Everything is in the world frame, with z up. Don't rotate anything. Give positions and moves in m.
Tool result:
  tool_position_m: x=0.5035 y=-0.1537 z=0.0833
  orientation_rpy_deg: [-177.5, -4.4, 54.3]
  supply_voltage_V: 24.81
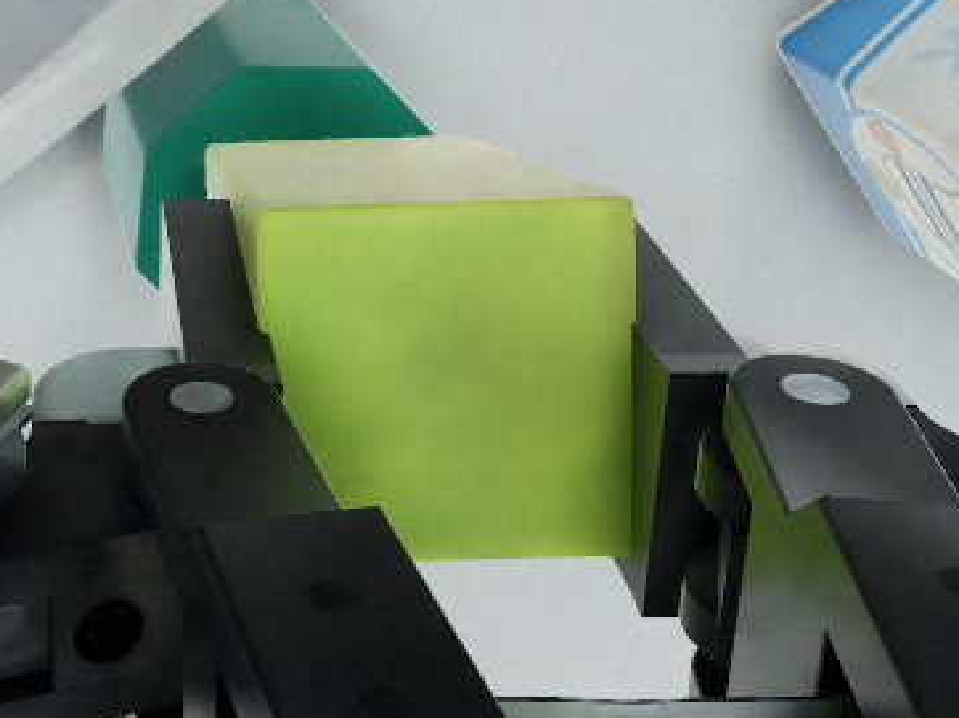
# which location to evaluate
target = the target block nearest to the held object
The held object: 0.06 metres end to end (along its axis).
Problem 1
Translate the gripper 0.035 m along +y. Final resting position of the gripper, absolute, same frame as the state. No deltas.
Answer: x=0.5035 y=-0.1187 z=0.0833
